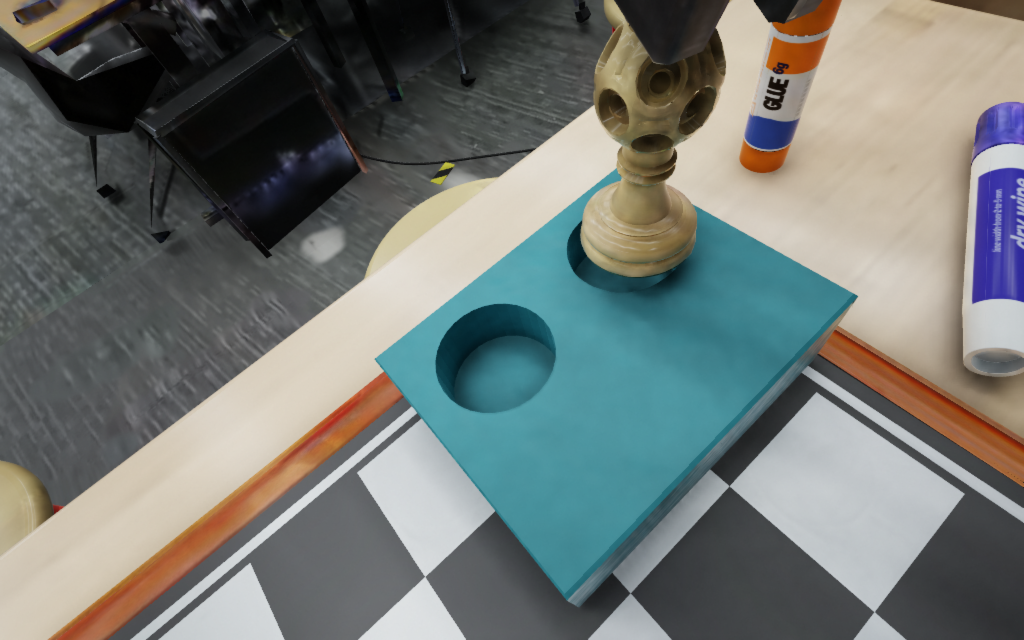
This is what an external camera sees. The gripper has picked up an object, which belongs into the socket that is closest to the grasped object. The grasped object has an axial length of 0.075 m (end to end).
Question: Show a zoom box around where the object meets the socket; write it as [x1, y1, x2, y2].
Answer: [350, 20, 770, 440]
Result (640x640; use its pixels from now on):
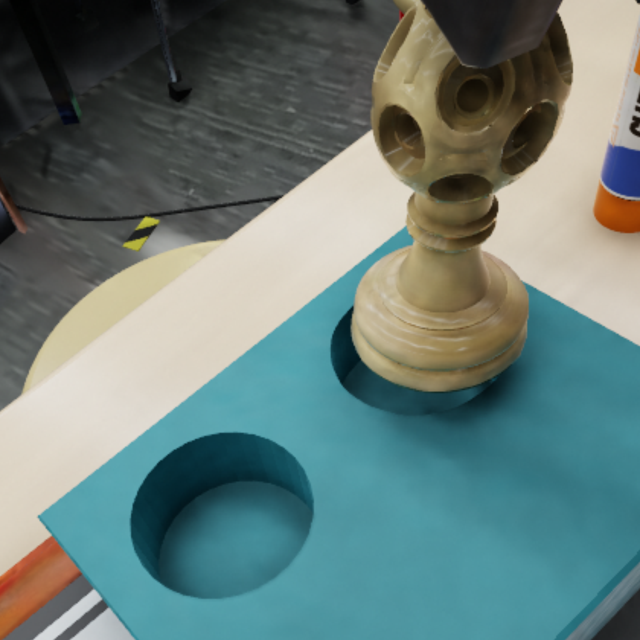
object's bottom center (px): [436, 331]
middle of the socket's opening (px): [416, 344]
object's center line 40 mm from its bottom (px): [460, 124]
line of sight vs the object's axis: 44.5°
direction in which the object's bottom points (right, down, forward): [0.12, 0.57, 0.81]
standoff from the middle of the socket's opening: 6.9 mm
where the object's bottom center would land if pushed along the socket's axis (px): [435, 355]

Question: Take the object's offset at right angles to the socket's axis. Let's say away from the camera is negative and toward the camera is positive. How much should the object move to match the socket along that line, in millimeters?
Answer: -2.7 mm

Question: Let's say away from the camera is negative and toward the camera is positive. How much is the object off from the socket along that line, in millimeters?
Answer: +2.7 mm

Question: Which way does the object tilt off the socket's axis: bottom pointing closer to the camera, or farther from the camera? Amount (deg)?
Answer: closer, 3.2°

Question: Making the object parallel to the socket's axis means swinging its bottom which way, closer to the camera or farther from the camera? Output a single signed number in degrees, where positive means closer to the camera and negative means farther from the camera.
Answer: -3.2

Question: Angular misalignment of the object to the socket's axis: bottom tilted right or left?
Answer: left
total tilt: 4.5°
